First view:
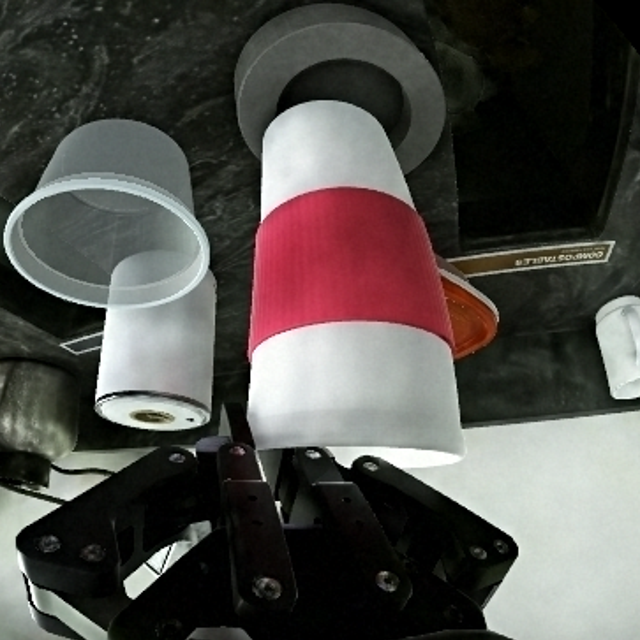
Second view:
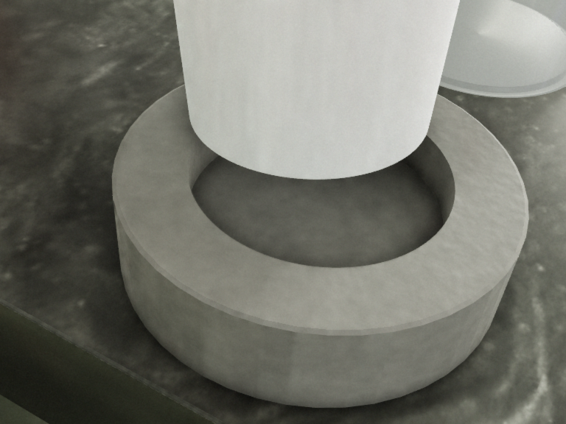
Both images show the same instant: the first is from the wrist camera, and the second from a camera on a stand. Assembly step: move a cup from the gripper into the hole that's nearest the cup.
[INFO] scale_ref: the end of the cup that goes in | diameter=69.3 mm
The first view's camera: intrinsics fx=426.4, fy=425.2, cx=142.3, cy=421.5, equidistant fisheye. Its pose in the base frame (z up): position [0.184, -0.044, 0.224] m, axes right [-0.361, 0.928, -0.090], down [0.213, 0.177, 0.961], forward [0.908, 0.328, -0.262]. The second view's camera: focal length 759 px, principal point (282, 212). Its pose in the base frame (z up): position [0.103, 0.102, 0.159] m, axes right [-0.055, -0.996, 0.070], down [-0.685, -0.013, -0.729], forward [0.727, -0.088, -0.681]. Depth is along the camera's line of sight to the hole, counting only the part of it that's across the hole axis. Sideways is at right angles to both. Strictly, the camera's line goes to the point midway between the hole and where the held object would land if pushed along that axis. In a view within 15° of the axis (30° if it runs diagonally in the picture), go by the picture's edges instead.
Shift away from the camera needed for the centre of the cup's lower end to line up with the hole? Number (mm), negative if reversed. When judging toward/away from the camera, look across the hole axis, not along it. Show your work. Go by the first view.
The first view: leading end at (325, 147), hole at (345, 117)
The second view: leading end at (308, 113), hole at (321, 169)
Let g be the gap along the axis, d the offset away from the first view's camera, and s the offset to the right in the first view
s ≈ -15.3 mm
In the first view it looks 12.5 mm out along the axis: 0.58 g + 0.81 d + 0.04 s = 12.5
In the second view it looks -5.8 mm across the axis (right is positive): -0.91 d - 0.42 s = -5.8
Solving: g = 3.8 mm, d = 13.4 mm
Answer: -13.4
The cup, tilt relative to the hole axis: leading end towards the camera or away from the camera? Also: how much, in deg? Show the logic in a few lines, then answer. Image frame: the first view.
If it were straight, the cup would be seen about 39° from end-on
It's seen about 44° from end-on
Its back end leans 44 - 39 = 5° away from the camera, so its leading end points towards the camera
Answer: 5° towards
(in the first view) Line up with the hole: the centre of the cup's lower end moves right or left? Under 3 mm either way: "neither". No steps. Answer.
Right
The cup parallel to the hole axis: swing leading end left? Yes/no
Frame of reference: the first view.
Yes
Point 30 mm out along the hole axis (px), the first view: (358, 152)
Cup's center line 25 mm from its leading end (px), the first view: (332, 180)
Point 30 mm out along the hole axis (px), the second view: (334, 74)
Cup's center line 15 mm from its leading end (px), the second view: (311, 64)
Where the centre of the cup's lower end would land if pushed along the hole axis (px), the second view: (307, 123)
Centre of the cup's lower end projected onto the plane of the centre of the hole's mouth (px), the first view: (324, 143)
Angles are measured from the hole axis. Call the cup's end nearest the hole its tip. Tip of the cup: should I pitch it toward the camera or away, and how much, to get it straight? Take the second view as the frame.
Away, 5°
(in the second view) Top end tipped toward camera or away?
away
